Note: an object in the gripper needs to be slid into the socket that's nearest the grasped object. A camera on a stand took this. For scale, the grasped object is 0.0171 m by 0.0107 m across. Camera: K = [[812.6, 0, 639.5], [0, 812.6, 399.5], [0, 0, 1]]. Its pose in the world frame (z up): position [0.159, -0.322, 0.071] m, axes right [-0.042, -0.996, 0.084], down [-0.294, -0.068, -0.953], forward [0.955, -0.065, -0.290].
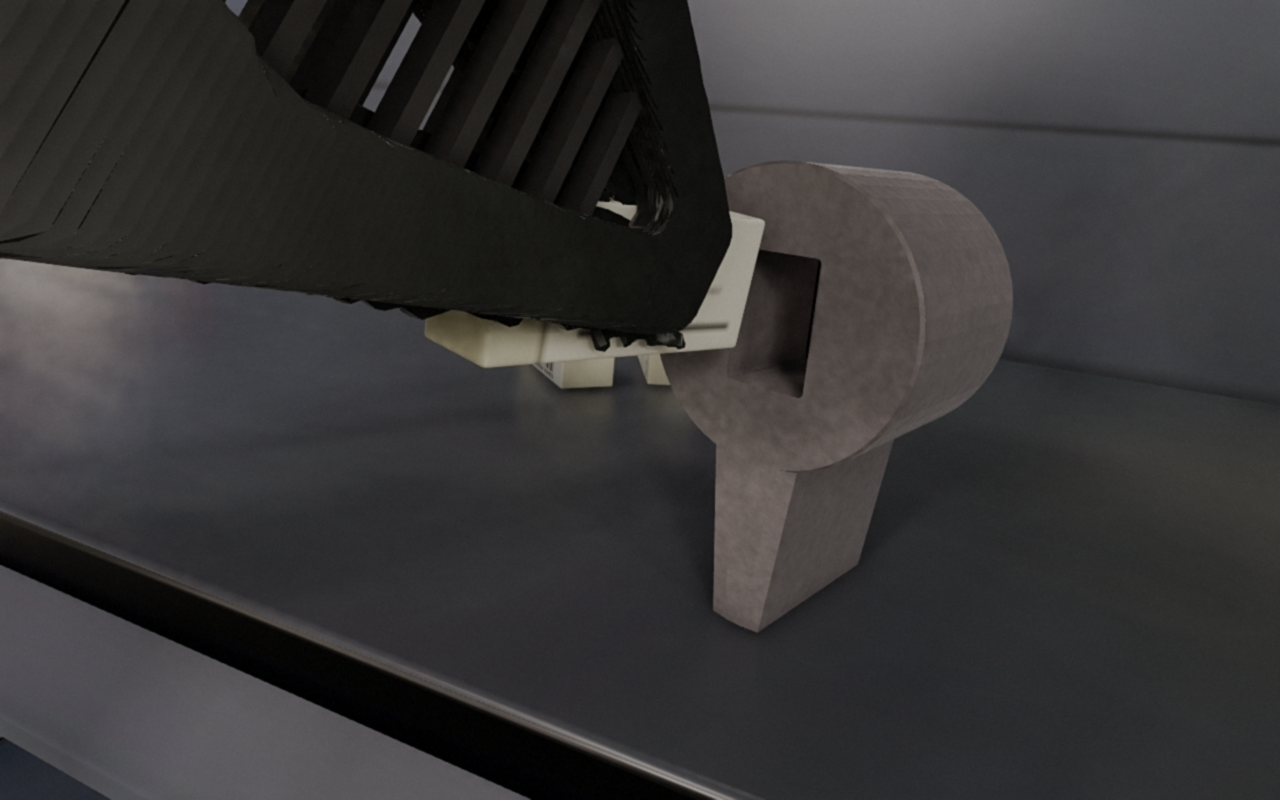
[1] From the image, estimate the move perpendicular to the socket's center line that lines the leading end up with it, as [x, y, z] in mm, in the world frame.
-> [-2.6, -2.7, -6.4]
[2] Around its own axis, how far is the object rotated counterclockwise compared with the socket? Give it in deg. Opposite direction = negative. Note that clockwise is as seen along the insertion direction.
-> -6
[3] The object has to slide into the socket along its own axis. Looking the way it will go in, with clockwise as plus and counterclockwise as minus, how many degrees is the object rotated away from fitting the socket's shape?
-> +6°
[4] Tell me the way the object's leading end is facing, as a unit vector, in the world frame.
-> [0.70, -0.71, -0.07]
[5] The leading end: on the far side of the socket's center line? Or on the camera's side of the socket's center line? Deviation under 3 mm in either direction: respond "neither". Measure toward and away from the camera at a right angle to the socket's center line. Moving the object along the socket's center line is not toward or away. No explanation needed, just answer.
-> neither
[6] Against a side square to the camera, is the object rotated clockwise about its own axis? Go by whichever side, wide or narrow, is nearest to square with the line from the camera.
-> Yes
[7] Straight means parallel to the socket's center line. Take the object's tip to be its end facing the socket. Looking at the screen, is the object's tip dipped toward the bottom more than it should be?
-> Yes
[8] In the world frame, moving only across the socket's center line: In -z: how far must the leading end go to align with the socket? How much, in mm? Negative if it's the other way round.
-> 6.4
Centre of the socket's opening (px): (771, 322)
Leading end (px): (719, 275)
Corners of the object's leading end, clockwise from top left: (703, 203), (767, 220), (736, 348), (676, 325)
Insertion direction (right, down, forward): [0.66, -0.17, 0.73]
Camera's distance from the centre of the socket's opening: 11.7 cm
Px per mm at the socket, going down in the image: 7.1
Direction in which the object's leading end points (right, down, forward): [0.67, -0.10, 0.74]
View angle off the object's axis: 37 deg
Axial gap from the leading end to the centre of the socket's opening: 8.4 mm
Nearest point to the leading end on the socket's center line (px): (737, 328)
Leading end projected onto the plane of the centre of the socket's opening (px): (754, 272)
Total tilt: 4 deg
